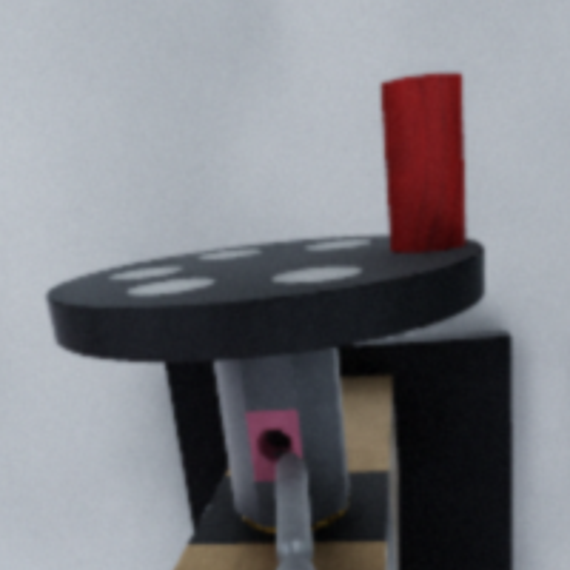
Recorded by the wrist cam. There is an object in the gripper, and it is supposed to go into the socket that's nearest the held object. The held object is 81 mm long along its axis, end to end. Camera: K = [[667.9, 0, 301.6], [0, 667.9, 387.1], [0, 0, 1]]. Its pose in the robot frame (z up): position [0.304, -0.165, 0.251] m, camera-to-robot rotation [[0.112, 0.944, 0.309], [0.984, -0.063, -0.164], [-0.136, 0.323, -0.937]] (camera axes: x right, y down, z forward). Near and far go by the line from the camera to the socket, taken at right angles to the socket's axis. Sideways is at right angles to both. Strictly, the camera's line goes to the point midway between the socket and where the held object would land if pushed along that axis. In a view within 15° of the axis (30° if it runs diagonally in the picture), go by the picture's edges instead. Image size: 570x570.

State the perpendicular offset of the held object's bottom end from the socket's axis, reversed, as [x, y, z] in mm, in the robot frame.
[-0.9, -3.8, 0.0]

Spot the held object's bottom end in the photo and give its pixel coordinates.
[290, 458]

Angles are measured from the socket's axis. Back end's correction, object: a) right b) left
b

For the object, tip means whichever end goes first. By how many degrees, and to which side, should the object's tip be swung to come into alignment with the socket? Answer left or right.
12 degrees, right

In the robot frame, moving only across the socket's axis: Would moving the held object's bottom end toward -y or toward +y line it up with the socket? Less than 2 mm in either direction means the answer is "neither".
-y

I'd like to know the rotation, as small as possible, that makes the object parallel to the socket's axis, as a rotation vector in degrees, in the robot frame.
[9, -7, 0]

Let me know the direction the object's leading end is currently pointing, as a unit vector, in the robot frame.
[-0.13, -0.16, -0.98]

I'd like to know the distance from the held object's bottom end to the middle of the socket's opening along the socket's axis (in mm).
4.7 mm

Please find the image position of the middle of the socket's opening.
[275, 445]

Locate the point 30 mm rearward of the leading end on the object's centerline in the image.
[294, 553]

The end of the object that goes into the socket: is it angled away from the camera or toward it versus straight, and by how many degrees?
Toward the camera, 2°

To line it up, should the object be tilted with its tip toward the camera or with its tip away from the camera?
Tilt it 2° with its tip away from the camera.

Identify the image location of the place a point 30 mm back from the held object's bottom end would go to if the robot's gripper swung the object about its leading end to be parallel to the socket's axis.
[262, 536]

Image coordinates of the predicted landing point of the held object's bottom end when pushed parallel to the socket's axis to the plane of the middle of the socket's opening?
[293, 449]

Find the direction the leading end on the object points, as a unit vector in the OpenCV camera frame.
[-0.04, -0.43, 0.90]

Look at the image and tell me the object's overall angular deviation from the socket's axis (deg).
12°

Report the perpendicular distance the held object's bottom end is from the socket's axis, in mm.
3.9 mm
